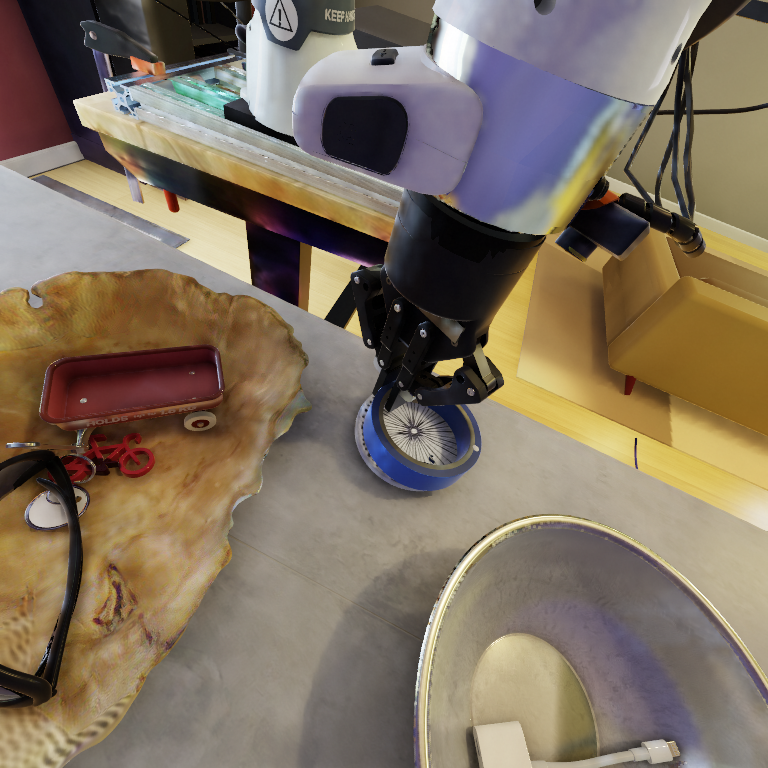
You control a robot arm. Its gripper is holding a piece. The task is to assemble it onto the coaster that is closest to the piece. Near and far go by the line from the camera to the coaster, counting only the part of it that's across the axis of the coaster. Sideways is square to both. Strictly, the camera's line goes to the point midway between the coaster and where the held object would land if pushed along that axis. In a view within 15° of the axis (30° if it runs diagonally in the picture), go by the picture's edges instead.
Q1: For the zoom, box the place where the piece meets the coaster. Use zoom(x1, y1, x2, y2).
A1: zoom(260, 350, 510, 600)
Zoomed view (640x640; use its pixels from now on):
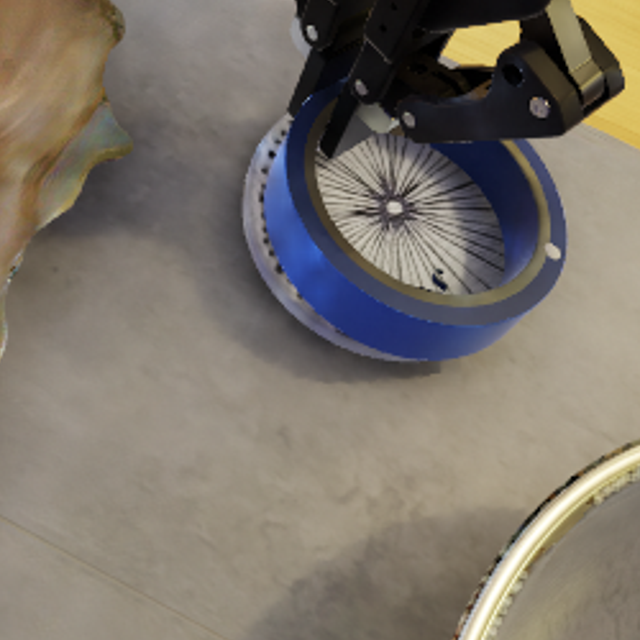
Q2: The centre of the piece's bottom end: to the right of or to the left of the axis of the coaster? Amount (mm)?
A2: 5.2 mm right
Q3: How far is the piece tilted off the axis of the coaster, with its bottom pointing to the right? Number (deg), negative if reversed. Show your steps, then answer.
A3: Bottom at (401, 224)
20 mm back along its center line: (425, 192)
If it were straight, that would be at (420, 194)
The difference has a component of 3.3 px to the right
At about 3.23 px/mm, that's 3.3 / 3.23 = 1.0 mm
Its top leans asin(1.0 / 20) = 3° that way, so its bottom points to the left
=> -3
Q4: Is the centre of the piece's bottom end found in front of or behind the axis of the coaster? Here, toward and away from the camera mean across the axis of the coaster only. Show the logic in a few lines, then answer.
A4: Bottom at (401, 224), coaster at (393, 208)
Gap along the axis ≈ 9.2 mm
Pushed straight on, it lands at (394, 237)
Its miss has a component of 24.6 px toward the viewer
Scale that way ≈ 2.44 px/mm
Offset = 24.6 / 2.44 = 10.1 mm
=> In front
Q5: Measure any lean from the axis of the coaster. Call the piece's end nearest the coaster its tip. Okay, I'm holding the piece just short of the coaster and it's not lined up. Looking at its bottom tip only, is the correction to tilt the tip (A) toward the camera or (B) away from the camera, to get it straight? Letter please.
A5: B
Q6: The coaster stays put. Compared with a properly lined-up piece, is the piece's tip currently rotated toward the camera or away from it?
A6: The tip is rotated 5° toward the camera.
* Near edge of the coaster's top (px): (321, 326)
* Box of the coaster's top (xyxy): [246, 87, 533, 353]
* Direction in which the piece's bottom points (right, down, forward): [-0.30, 0.62, 0.72]
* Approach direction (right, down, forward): [-0.22, 0.59, 0.77]
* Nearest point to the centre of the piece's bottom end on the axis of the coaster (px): (401, 194)
